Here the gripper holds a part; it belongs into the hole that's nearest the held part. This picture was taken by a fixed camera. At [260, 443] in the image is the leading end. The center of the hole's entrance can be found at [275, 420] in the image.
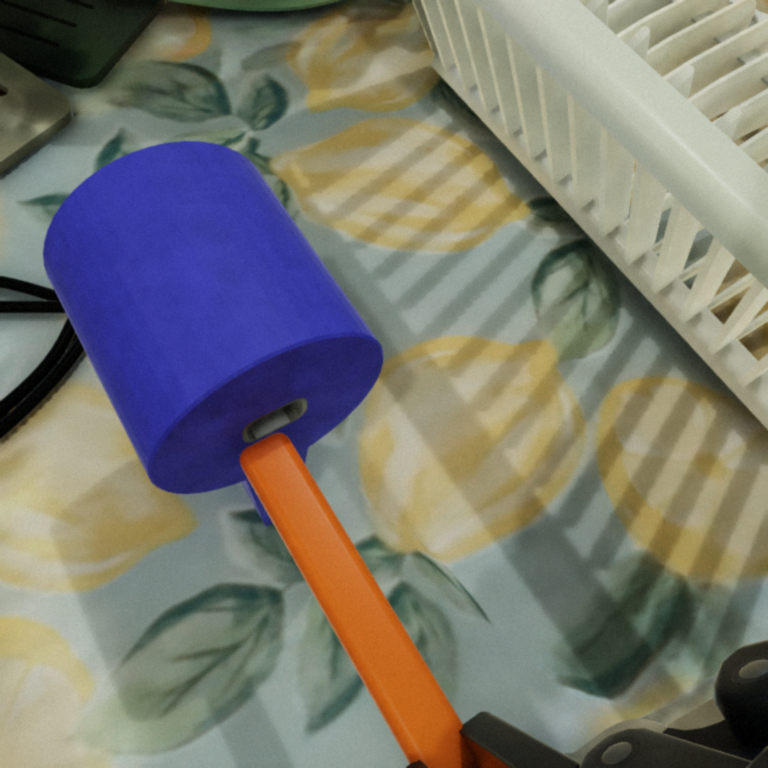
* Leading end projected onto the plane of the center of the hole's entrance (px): [253, 431]
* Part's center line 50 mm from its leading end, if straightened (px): [390, 667]
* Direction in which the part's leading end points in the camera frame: [-0.54, -0.77, 0.34]
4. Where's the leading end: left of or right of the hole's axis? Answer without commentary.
Left
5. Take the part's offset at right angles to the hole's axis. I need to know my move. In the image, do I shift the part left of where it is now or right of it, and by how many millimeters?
Right of it, 5 mm
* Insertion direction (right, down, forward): [-0.53, -0.78, 0.33]
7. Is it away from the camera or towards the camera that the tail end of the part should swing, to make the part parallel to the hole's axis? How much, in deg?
Away, 0.5°
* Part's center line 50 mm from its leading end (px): [391, 667]
